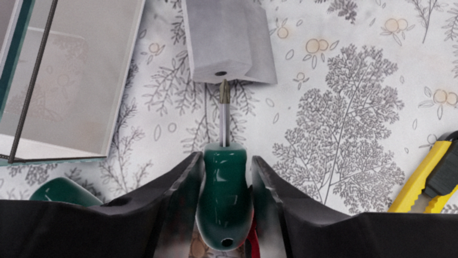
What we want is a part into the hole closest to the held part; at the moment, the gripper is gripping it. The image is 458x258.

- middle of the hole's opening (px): (220, 73)
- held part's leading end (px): (224, 79)
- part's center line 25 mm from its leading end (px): (224, 124)
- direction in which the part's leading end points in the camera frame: [0.01, -0.98, -0.18]
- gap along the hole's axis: 4 mm
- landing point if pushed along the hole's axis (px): (223, 71)
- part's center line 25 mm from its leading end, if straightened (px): (231, 123)
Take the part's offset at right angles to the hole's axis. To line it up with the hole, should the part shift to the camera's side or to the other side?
the other side
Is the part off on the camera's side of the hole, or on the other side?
the camera's side
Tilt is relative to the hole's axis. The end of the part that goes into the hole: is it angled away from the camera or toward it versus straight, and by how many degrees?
Toward the camera, 16.3°
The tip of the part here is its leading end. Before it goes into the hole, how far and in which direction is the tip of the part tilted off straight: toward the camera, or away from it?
16.3° toward the camera
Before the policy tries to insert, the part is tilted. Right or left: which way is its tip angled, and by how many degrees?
Right, 8.5 degrees
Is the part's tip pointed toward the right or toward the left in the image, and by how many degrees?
Toward the right, 8.5°
